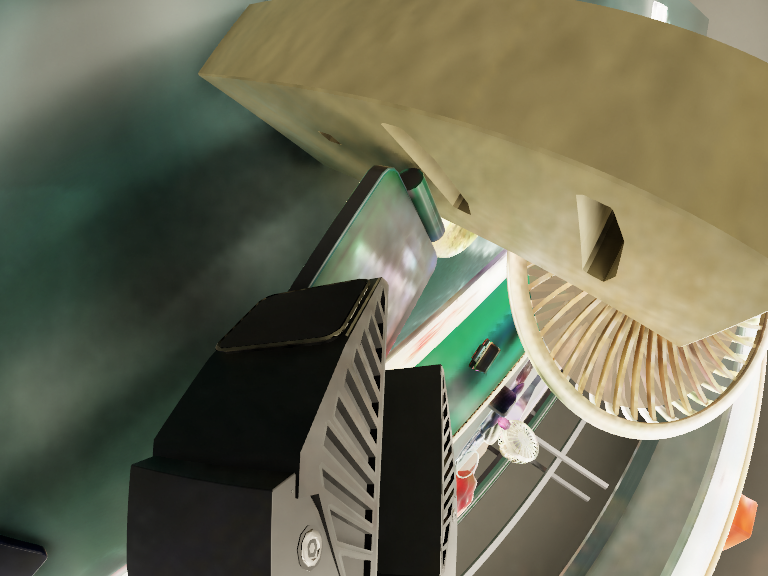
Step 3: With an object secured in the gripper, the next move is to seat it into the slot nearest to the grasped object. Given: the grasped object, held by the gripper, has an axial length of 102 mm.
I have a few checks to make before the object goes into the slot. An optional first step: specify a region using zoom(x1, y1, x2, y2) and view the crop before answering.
zoom(290, 60, 570, 340)
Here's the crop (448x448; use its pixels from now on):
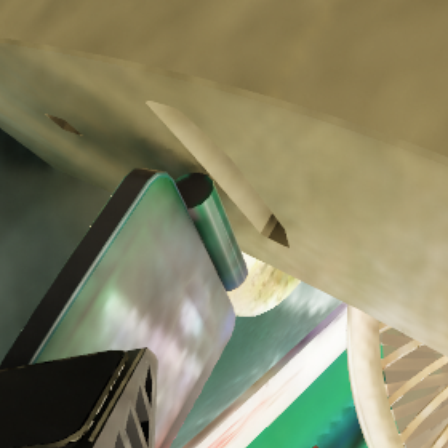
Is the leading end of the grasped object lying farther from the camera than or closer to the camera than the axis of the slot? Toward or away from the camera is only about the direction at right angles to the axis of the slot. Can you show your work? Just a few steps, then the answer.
Leading end at (220, 218), slot at (236, 187)
Gap along the axis ≈ 3.8 mm
Pushed straight in, it lands at (230, 202)
Its miss has a component of 15.8 px farther from the camera
Scale that way ≈ 1.24 px/mm
Offset = 15.8 / 1.24 = 12.7 mm
=> Farther
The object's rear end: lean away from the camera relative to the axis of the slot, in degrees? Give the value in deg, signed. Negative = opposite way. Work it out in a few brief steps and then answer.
If it were straight, the object would be seen about 79° from end-on
It's seen about 61° from end-on
Its rear end leans 79 - 61 = 18° closer to the camera, so its leading end points farther from the camera
=> -18
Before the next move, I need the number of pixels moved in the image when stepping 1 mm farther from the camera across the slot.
1.4
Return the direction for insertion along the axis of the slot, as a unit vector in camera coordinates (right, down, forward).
[0.51, -0.86, -0.07]
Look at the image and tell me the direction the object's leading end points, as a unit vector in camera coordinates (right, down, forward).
[0.49, -0.84, 0.25]
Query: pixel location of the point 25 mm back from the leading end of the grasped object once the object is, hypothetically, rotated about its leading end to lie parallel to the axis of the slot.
(154, 329)
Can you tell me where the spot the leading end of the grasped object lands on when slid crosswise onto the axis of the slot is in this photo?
(225, 205)
